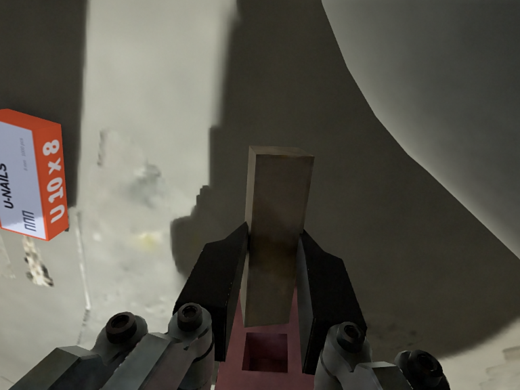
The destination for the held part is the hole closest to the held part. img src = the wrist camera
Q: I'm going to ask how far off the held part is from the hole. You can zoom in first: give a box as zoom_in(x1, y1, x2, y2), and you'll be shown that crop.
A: zoom_in(70, 110, 350, 390)
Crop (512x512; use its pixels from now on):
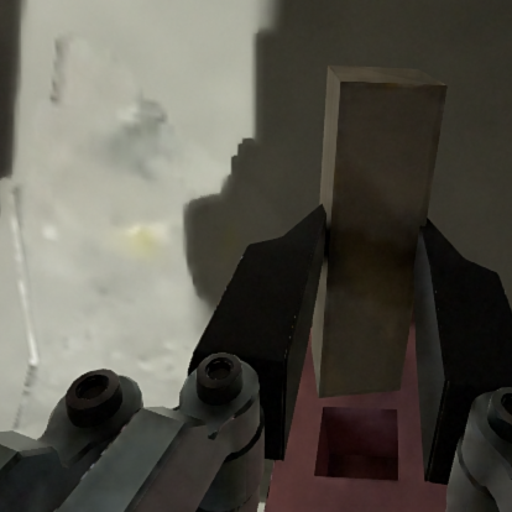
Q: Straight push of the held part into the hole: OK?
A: Not yet. Tilt the held part's tail end 8° to the left and 6° nearer to the camera, pivoting on its leading end. Roll it 14° clockwise, as seen from its tail end. Then guide it straight in.
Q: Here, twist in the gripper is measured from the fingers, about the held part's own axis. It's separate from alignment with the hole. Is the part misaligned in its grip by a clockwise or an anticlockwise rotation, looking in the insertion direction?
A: Anticlockwise
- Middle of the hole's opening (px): (358, 440)
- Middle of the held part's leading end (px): (353, 367)
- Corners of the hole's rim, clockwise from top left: (323, 406), (397, 409), (398, 480), (313, 476)
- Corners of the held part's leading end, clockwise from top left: (310, 345), (383, 339), (400, 391), (318, 399)
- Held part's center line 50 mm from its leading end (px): (369, 211)
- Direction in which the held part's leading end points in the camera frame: [-0.08, 0.93, 0.35]
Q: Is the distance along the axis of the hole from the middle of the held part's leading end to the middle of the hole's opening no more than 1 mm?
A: No
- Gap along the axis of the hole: 35.3 mm
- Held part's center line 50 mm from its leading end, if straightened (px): (342, 224)
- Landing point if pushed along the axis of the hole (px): (358, 440)
